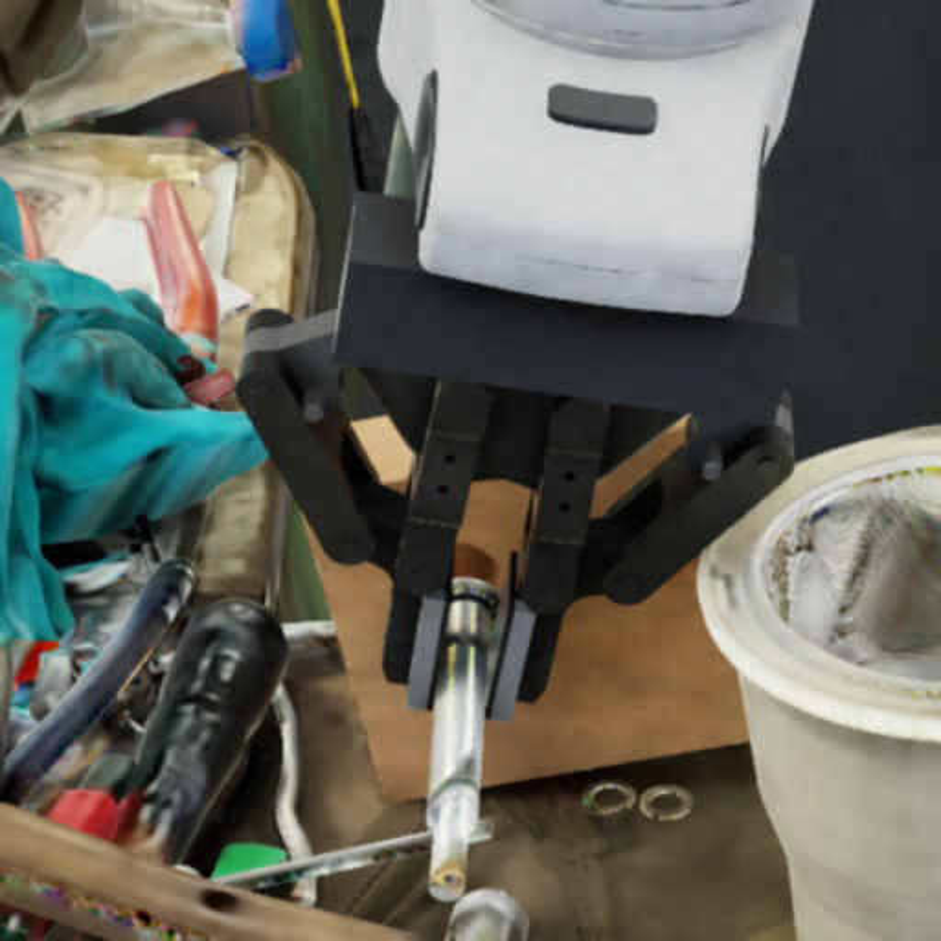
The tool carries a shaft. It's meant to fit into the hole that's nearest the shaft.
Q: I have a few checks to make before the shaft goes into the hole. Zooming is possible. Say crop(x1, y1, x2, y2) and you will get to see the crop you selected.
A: crop(260, 500, 570, 810)
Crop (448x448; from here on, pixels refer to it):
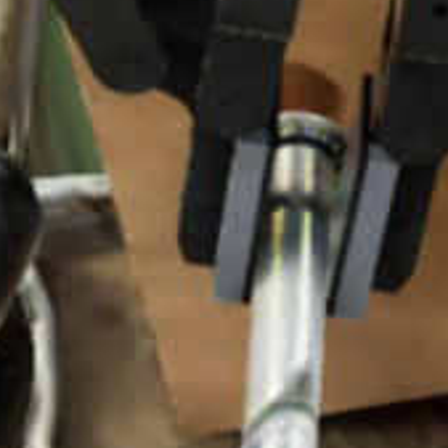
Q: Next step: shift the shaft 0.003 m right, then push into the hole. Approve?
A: Not yet. That move goes the wrong way. Tilt the shaft's tail end 8.3° towards the camera, pivoting on its leading end. Move the shaft 0.003 m left. Then push it straight in.
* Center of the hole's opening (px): [281, 118]
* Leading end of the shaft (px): [298, 151]
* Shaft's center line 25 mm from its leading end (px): [292, 251]
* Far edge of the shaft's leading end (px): [297, 193]
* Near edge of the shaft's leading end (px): [299, 108]
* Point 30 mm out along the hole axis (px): [278, 217]
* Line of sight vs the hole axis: 33.5°
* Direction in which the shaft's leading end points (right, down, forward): [0.04, -0.64, 0.77]
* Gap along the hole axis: 0.010 m
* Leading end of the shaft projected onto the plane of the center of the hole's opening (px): [299, 119]
